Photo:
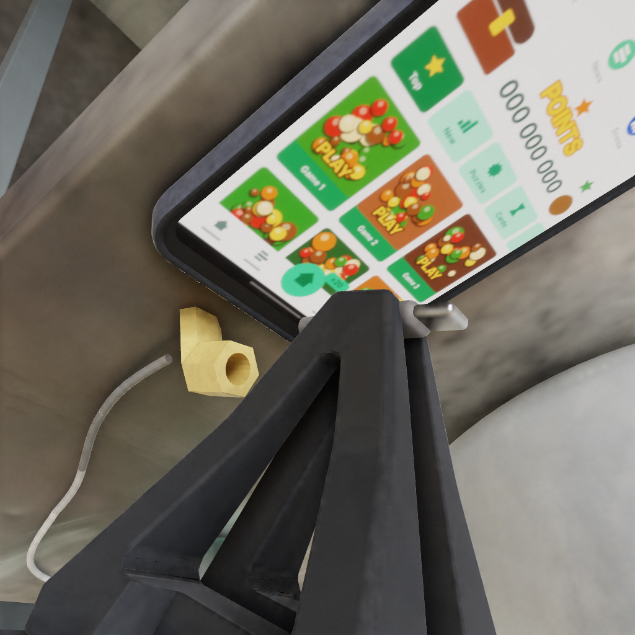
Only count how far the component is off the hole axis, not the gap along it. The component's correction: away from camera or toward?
Away from the camera.
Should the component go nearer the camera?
No
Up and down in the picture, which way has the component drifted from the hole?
Up
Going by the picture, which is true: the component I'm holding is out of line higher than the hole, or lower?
higher
